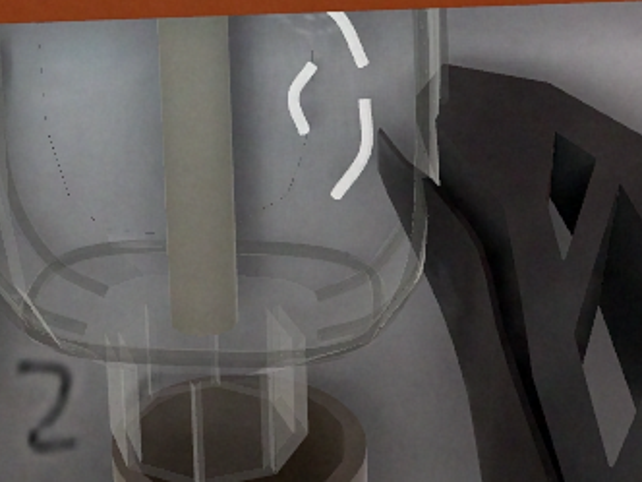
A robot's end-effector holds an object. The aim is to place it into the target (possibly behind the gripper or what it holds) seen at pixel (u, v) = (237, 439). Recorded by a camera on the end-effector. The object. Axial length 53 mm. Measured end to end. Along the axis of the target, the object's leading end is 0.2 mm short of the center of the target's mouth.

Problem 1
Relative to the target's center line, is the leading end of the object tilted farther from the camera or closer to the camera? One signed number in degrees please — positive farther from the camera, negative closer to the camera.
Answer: -1
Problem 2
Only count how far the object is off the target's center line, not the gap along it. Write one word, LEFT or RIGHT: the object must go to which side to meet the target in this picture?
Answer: RIGHT
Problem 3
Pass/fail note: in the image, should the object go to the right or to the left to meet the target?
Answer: To the right
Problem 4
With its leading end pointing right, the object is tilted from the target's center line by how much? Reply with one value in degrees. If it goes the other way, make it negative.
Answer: 0
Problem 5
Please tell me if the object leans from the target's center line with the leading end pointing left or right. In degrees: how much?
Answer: 0 degrees
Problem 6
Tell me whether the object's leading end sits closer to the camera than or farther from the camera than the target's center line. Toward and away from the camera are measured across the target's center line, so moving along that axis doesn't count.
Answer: farther
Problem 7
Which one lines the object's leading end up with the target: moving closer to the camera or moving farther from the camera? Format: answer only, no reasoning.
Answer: closer
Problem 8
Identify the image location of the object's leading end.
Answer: (208, 430)
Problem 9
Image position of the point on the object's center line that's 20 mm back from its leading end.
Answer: (200, 241)
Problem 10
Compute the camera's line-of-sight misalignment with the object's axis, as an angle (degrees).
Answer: 59
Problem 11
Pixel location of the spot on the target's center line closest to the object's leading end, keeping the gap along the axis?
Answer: (237, 438)
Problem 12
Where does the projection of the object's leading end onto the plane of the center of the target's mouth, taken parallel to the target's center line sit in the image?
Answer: (208, 431)
